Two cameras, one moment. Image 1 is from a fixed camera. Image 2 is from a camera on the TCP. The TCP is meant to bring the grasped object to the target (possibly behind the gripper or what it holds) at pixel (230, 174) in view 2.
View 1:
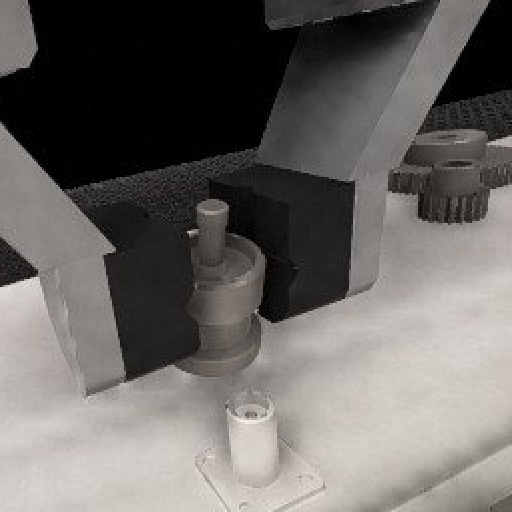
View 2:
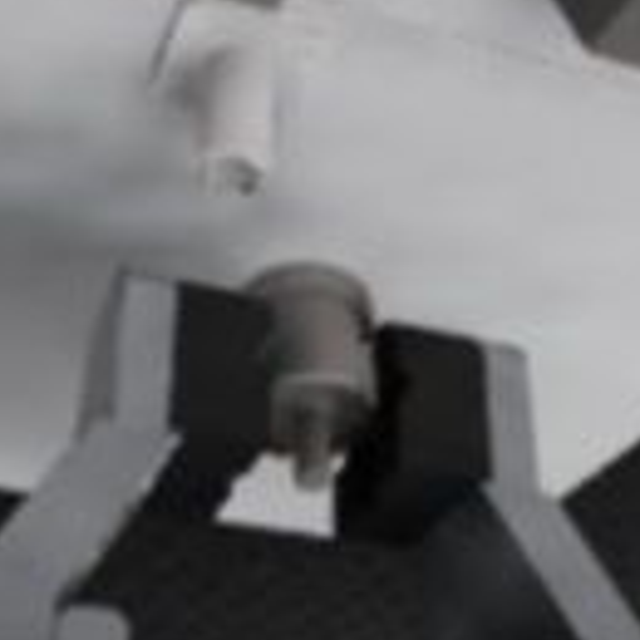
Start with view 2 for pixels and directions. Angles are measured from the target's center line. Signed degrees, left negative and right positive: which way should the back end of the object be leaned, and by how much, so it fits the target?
-4°

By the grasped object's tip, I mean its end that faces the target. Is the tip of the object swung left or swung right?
It's swung left.

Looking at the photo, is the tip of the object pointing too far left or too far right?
It's pointing too far left.

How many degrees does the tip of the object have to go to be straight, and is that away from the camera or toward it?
13°, toward the camera

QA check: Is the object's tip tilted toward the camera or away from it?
The tip is tilted 13° away from the camera.

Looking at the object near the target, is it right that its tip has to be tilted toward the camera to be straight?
Yes

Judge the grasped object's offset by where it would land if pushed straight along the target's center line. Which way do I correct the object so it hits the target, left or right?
left

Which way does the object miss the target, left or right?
right
